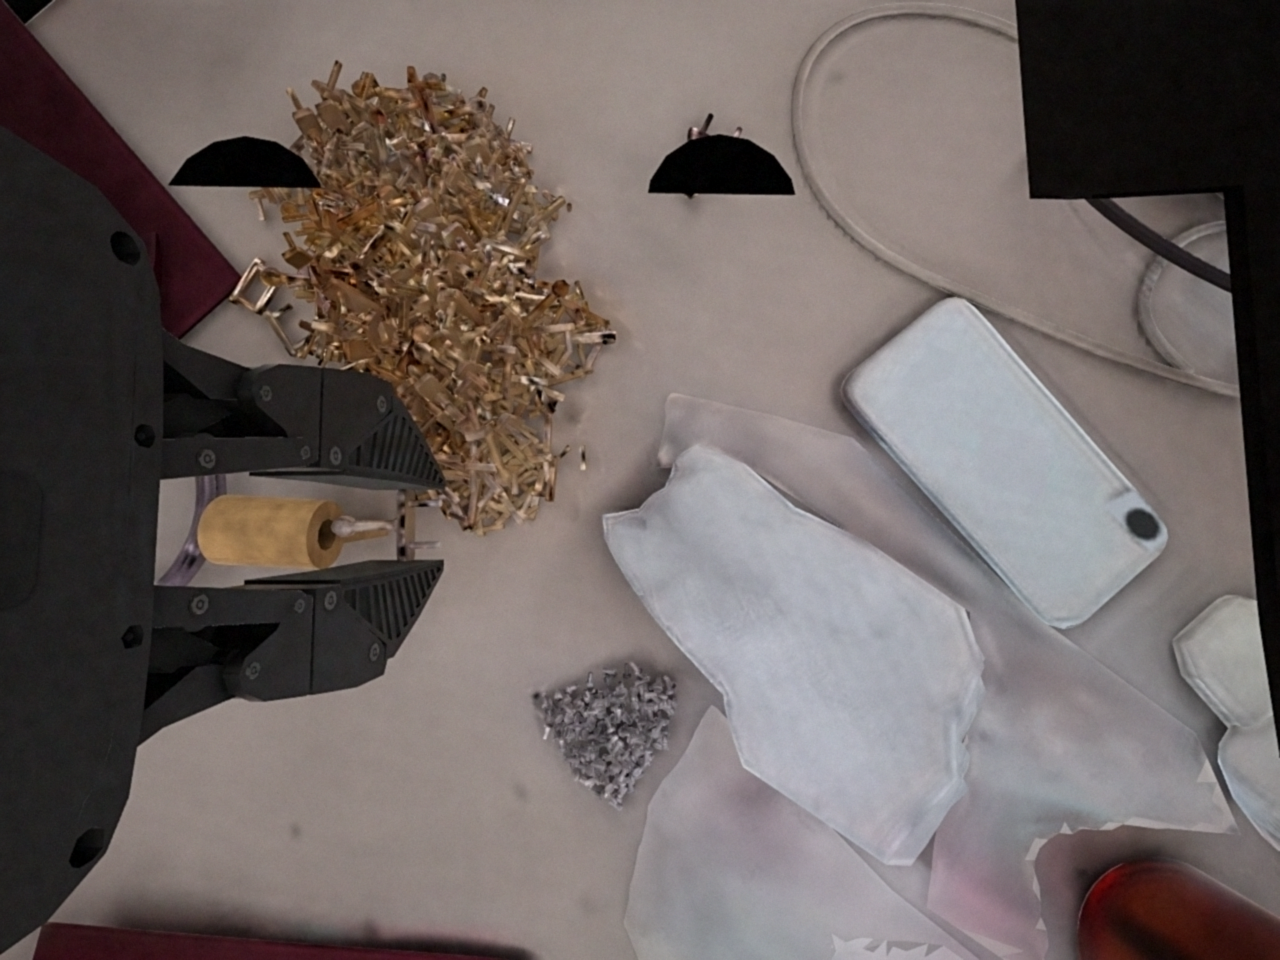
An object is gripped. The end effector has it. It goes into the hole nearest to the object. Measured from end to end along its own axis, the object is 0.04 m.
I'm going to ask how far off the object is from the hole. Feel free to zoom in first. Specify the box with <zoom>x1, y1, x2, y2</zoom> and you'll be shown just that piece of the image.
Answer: <zoom>280, 450, 420, 590</zoom>
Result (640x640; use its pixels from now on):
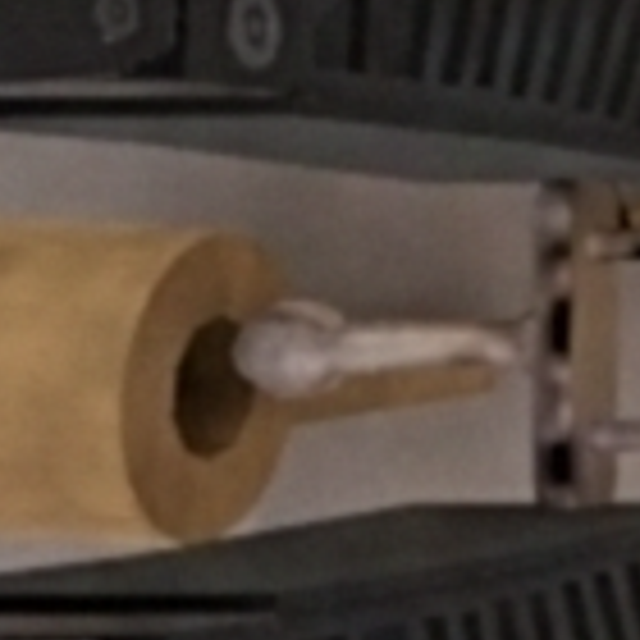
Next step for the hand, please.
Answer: Tilt the object's back end 5° toward the bottom of the picture and 4° further from the camera, pivoting on its leading end. Move the object 3.0 mm toward the bottom of the picture. Then guide it straight in.
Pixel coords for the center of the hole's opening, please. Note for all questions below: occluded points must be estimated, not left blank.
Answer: (215,387)
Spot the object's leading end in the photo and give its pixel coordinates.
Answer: (249,351)
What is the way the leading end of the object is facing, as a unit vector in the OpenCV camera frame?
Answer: [-1.00, 0.03, 0.07]
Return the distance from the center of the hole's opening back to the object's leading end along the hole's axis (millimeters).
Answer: 2.3
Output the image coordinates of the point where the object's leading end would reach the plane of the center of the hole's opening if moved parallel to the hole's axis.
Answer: (220,349)
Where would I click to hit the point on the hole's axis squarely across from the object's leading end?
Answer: (244,389)
